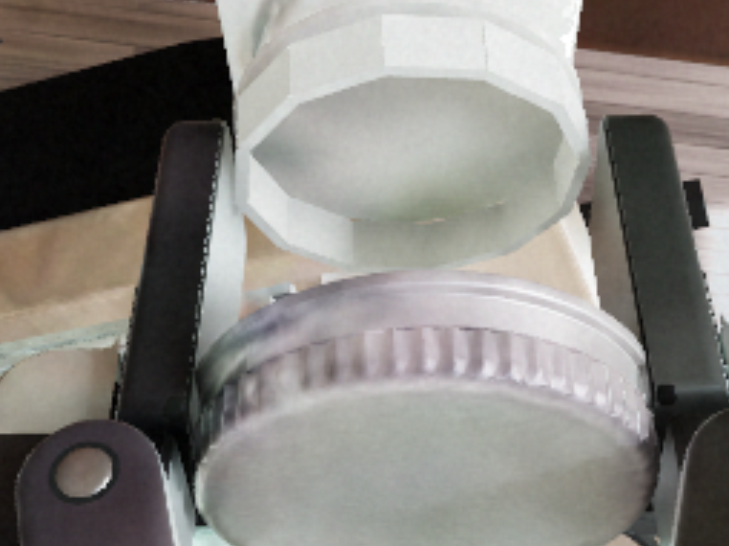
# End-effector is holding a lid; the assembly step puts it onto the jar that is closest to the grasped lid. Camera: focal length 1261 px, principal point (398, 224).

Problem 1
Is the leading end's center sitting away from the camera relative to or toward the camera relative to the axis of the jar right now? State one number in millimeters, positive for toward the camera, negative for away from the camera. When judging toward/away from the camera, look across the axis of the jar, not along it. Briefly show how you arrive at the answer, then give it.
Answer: Leading end at (421, 404), jar at (411, 182)
Gap along the axis ≈ 25.9 mm
Pushed straight on, it lands at (408, 183)
Its miss has a component of 0.8 px away from the camera
Scale that way ≈ 5.39 px/mm
Offset = 0.8 / 5.39 = 0.1 mm
Answer: -0.1
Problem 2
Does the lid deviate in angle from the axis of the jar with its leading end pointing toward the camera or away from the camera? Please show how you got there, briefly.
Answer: Leading end at (421, 404)
10 mm back along its center line: (425, 499)
If it were straight, that would be at (427, 503)
The difference has a component of 3.7 px toward the camera
At about 4.03 px/mm, that's 3.7 / 4.03 = 0.9 mm
Its tail end leans asin(0.9 / 10) = 5° that way, so its leading end points away from the camera
Answer: Away
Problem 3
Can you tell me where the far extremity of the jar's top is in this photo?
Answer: (416, 275)
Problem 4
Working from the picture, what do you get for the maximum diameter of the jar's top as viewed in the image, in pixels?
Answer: 356 px
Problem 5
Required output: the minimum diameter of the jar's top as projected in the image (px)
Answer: 208 px
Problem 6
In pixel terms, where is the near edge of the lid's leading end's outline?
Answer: (413, 265)
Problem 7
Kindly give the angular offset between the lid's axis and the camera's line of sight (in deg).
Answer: 59°
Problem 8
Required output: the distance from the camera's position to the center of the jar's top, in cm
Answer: 13.5 cm
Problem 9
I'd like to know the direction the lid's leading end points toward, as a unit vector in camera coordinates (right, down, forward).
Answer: [-0.03, -0.78, 0.63]
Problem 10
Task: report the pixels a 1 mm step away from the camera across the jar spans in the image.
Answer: 5.4
